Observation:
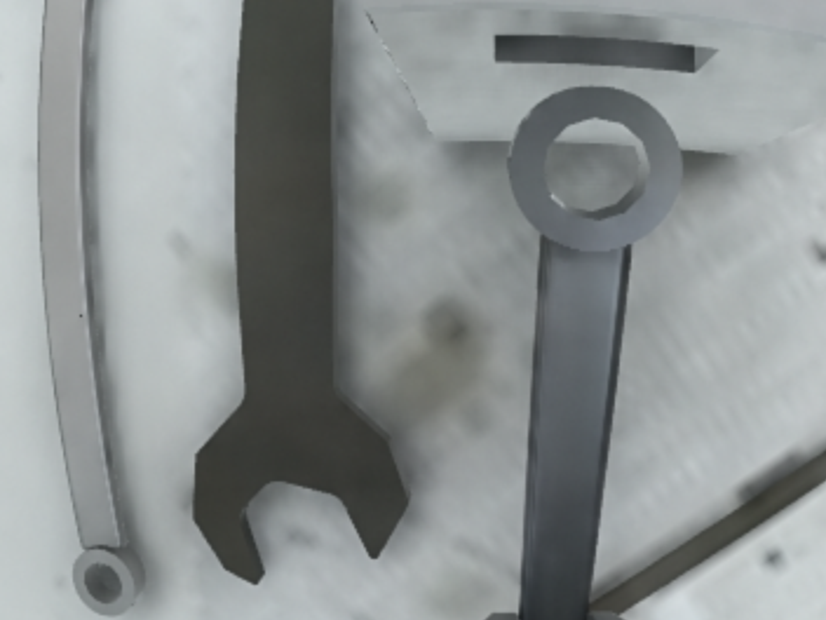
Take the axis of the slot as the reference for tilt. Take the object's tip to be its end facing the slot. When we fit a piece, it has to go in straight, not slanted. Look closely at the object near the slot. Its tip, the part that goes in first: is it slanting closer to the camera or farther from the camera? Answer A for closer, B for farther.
A
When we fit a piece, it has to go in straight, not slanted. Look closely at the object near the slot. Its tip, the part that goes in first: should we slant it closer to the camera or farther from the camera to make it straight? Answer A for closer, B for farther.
B
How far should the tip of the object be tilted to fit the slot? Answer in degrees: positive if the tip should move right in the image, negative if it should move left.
-3.0°
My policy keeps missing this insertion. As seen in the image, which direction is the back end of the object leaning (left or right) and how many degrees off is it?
Left, 3.0 degrees
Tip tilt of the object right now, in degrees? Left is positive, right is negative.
-3.0°
